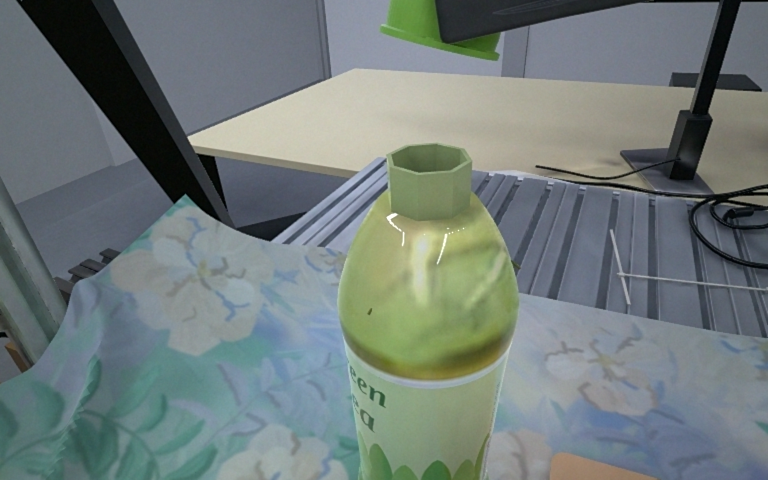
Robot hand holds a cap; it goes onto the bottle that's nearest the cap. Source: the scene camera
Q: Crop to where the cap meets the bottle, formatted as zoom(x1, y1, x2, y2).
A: zoom(340, 0, 590, 250)
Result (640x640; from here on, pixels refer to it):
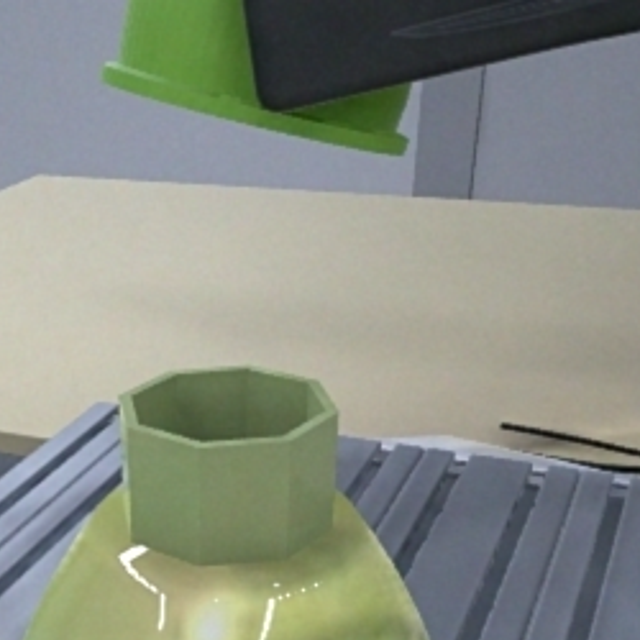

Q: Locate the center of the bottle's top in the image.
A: (226, 402)

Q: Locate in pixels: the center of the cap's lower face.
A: (252, 116)

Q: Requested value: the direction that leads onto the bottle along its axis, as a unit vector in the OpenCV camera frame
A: [0.04, 0.85, 0.52]

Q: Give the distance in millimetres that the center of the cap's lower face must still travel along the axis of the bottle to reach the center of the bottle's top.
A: 31.8 mm

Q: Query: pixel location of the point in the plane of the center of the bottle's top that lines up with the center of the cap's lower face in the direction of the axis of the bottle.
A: (247, 399)

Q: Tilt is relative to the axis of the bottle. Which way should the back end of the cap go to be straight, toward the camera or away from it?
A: Toward the camera, by 6°.

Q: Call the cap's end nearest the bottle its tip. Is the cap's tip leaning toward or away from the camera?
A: It's leaning toward the camera.

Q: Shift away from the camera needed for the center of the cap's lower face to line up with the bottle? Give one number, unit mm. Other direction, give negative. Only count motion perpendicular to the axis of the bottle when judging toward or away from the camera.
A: -1.0

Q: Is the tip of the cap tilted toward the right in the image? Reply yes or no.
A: no
